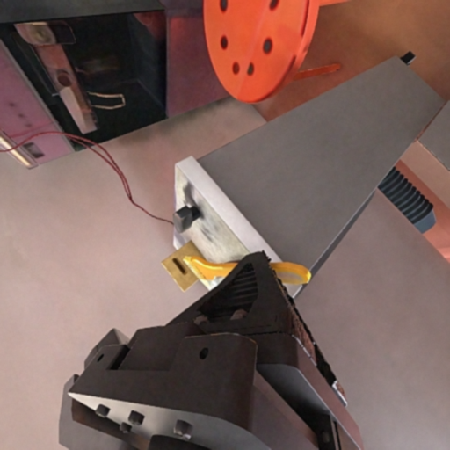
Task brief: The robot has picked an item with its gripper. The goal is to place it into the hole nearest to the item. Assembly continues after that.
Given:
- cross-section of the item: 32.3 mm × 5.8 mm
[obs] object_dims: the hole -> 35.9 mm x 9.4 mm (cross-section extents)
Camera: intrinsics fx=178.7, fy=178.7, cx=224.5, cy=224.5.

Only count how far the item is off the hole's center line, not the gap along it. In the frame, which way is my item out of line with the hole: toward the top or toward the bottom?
bottom
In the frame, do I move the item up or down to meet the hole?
up
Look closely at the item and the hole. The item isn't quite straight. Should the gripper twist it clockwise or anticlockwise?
clockwise
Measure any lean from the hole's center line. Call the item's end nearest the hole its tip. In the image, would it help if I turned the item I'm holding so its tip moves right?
Yes
